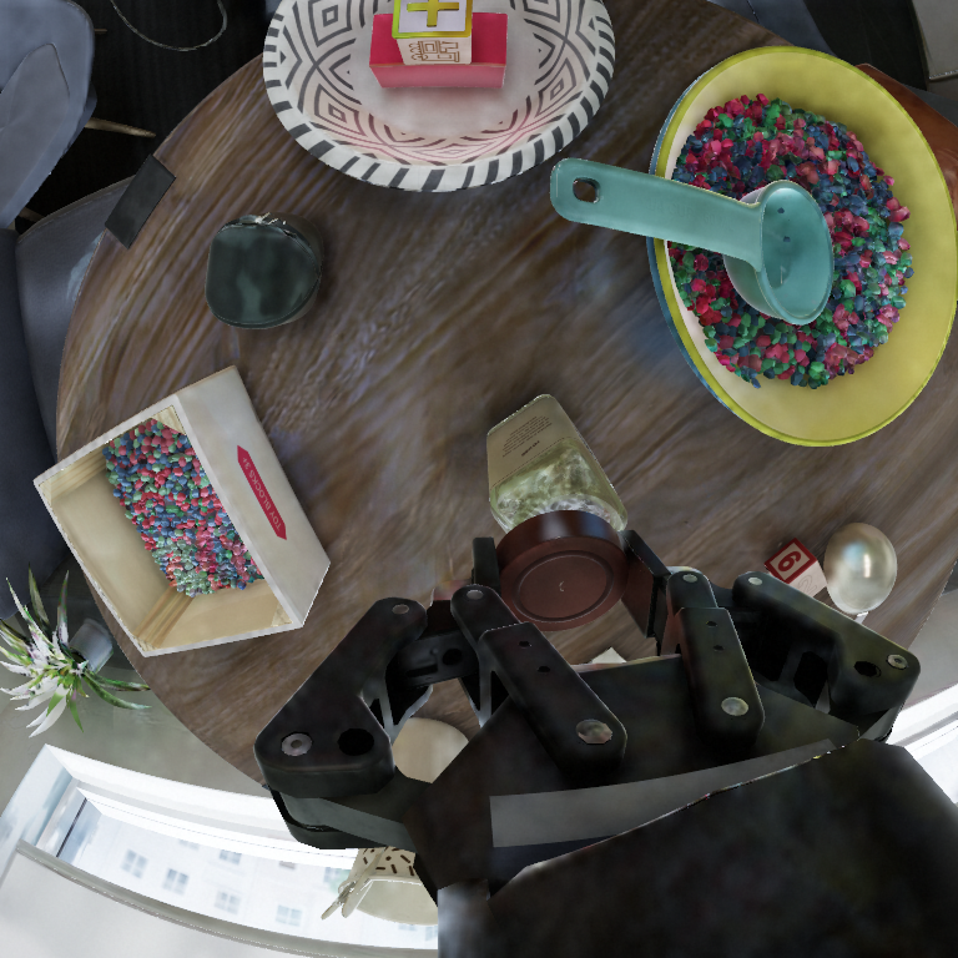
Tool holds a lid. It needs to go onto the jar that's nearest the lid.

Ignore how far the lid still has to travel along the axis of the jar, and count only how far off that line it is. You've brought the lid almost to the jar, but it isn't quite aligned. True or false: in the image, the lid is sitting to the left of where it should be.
True
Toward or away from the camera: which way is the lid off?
Away from the camera
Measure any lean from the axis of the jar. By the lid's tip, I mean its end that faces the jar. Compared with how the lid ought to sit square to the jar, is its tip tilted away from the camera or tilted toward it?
Toward it
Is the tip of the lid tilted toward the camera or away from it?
toward
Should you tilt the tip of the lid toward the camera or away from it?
away
